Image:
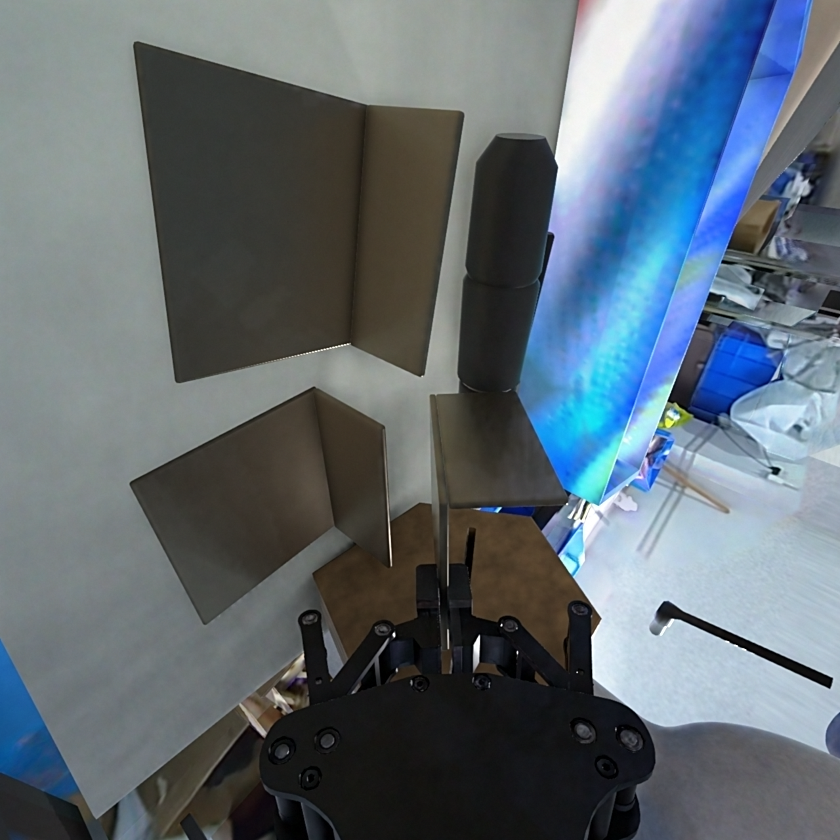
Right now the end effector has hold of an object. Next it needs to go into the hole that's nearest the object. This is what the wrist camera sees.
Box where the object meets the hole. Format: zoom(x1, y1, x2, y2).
zoom(200, 370, 620, 790)
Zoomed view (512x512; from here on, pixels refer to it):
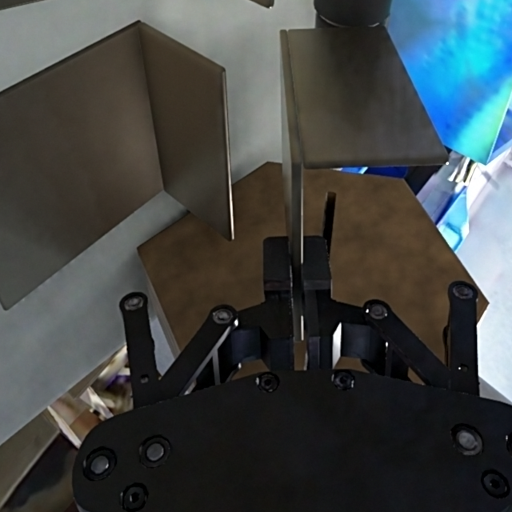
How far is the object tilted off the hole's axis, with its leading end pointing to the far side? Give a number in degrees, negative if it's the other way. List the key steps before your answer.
If it were straight, the object would be seen about 33° from end-on
It's seen about 44° from end-on
Its rear end leans 44 - 33 = 11° to the far side, so its leading end points to the near side
Answer: -11
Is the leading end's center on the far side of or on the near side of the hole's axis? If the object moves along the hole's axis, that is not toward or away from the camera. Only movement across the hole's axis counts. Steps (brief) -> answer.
Leading end at (291, 245), hole at (321, 275)
Gap along the axis ≈ 16.6 mm
Pushed straight in, it lands at (290, 269)
Its miss has a component of 3.5 px to the far side
Scale that way ≈ 2.37 px/mm
Offset = 3.5 / 2.37 = 1.5 mm
Answer: far side
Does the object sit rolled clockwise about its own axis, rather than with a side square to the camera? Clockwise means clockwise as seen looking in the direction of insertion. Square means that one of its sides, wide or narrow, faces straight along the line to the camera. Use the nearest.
no
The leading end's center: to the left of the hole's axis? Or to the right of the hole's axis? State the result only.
left
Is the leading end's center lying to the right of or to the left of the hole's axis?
left
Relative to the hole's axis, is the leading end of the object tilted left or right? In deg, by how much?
right, 2°
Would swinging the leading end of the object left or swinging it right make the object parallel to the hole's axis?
left
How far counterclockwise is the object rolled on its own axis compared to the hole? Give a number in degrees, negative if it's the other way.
+12
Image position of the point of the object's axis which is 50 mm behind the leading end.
(289, 134)
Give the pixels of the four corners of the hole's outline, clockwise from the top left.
(326, 191), (336, 192), (315, 389), (301, 386)
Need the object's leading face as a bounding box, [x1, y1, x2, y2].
[282, 176, 302, 341]
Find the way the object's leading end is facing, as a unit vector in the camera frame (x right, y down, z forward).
[0.03, 0.88, 0.47]
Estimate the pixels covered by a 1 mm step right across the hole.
2.6
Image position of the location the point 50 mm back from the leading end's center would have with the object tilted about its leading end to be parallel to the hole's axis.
(292, 154)
